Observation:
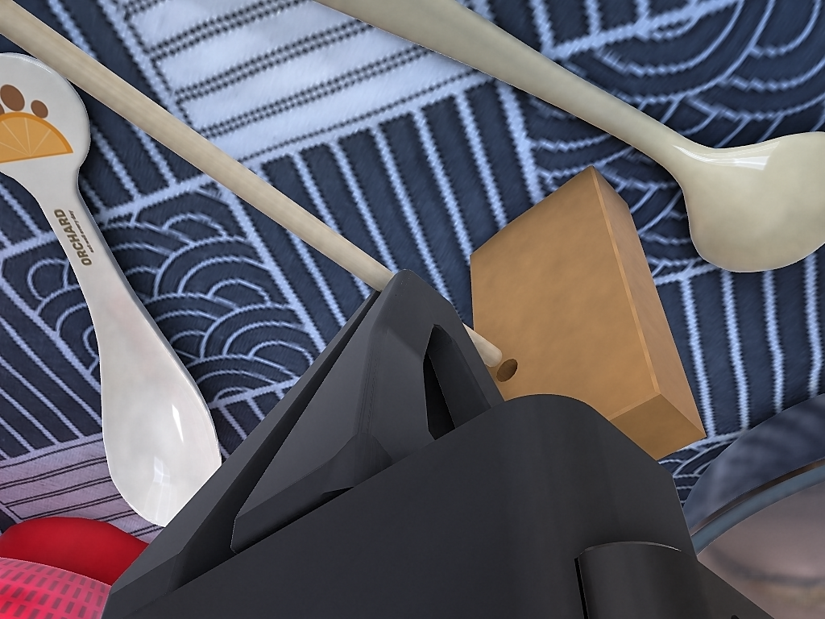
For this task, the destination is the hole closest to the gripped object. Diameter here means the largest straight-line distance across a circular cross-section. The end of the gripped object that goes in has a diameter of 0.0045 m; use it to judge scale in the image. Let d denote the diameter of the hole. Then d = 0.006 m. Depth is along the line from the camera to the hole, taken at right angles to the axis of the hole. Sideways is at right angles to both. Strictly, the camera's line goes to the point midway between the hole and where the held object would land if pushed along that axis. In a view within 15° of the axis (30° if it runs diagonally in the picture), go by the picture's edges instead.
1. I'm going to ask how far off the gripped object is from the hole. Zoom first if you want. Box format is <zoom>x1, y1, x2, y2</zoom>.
<zoom>450, 310, 550, 410</zoom>
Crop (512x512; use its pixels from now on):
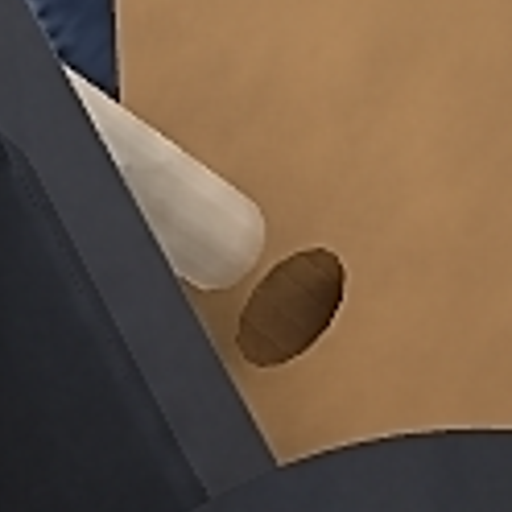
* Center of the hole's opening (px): (290, 307)
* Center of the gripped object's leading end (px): (233, 251)
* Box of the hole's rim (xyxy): [236, 248, 345, 366]
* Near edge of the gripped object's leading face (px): (260, 272)
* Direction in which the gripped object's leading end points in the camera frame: [0.69, 0.48, 0.54]
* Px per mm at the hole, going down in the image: 23.3
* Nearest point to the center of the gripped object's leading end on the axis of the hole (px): (230, 257)
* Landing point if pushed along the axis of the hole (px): (293, 300)
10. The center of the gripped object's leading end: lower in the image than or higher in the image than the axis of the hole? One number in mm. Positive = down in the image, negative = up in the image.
0
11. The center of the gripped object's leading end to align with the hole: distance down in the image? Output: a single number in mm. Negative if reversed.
0
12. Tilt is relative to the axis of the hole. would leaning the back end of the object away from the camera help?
yes
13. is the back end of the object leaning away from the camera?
no
